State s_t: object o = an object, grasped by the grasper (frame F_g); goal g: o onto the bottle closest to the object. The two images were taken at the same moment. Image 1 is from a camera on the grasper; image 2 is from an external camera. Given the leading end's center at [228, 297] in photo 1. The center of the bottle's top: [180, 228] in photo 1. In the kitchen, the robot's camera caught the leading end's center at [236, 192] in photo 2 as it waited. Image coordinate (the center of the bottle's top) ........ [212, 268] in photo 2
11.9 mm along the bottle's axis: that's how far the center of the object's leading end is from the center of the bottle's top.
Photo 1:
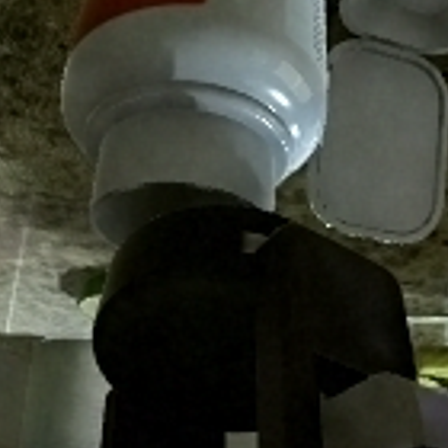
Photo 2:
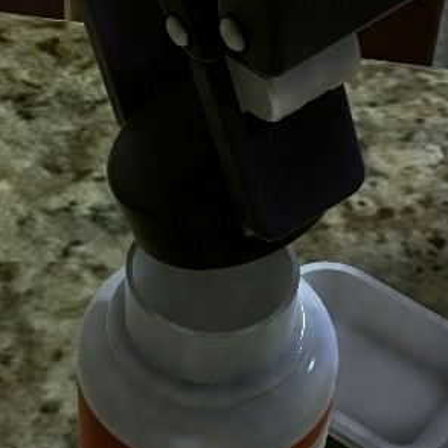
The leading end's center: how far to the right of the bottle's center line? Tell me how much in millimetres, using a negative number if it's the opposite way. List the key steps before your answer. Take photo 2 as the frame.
Leading end at [236, 192], bottle at [212, 268]
Gap along the axis ≈ 11.9 mm
Pushed straight on, it lands at [232, 235]
Its miss has a component of 18.2 px to the right
Scale that way ≈ 5.48 px/mm
Offset = 18.2 / 5.48 = 3.3 mm
=> 3.3

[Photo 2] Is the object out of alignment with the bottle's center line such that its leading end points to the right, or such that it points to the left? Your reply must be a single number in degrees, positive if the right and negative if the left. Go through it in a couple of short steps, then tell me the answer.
Leading end at [236, 192]
10 mm back along its center line: [218, 151]
If it were straight, that would be at [239, 154]
The difference has a component of 20.7 px to the left
At about 5.73 px/mm, that's 20.7 / 5.73 = 3.6 mm
Its rear end leans asin(3.6 / 10) = 21° that way, so its leading end points to the right
=> 21

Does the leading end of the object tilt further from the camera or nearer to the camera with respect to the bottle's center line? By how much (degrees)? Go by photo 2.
7° nearer

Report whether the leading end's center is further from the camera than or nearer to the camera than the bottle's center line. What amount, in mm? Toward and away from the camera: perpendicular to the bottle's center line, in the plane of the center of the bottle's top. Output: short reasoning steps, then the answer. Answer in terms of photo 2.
Photo 2: leading end at [236, 192], bottle at [212, 268]
Photo 1: leading end at [228, 297], bottle at [180, 228]
Let g be the gap along the axis, d the offset away from photo 2's camera, and s the offset to the right in photo 2
s ≈ 3.3 mm
In photo 2 it looks 13.9 mm out along the axis: 0.63 g + 0.77 d - 0.01 s = 13.9
In photo 1 it looks 10.4 mm out along the axis: 0.9 g - 0.19 d + 0.4 s = 10.4
Solving: g = 11.9 mm, d = 8.4 mm
=> 8.4 mm further
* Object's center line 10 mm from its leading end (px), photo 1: [223, 345]
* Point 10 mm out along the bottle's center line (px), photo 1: [174, 283]
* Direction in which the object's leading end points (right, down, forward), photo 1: [0.05, -0.71, 0.71]
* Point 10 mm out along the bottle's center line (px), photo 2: [214, 232]
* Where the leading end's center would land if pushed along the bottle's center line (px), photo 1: [232, 232]

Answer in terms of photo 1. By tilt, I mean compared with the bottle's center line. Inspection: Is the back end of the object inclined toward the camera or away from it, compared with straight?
The back end is inclined 22° toward the camera.

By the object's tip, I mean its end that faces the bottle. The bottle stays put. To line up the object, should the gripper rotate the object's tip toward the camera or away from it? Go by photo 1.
Rotate the tip 22° toward the camera.
